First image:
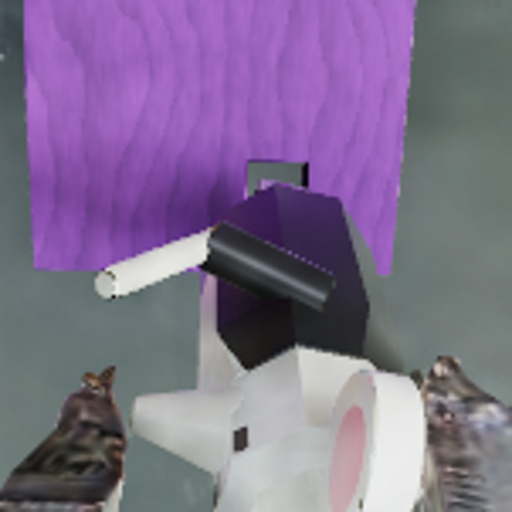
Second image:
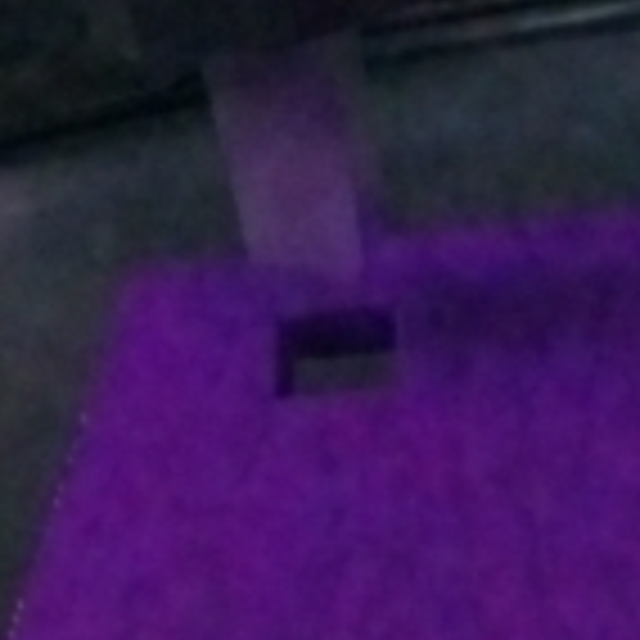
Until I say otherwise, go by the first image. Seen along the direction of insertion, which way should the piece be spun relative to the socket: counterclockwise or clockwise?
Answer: It should be spun counterclockwise.
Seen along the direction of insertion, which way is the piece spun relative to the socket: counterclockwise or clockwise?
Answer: It's spun clockwise.
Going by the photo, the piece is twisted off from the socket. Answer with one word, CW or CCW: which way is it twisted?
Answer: CW
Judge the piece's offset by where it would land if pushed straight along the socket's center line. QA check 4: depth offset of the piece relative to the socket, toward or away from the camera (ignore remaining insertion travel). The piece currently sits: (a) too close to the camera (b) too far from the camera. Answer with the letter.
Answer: a
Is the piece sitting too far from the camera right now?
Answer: No
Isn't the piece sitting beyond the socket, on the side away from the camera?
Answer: No
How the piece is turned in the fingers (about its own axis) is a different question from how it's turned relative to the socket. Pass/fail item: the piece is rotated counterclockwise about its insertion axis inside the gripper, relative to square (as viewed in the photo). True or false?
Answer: False
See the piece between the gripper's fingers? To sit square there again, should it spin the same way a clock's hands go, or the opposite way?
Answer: It should spin the opposite way to a clock's hands, by 12°.
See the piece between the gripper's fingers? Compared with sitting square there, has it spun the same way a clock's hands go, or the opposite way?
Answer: It has spun the same way as a clock's hands, by 12°.
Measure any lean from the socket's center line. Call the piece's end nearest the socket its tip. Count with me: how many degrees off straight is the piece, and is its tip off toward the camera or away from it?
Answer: 4 degrees, toward the camera.
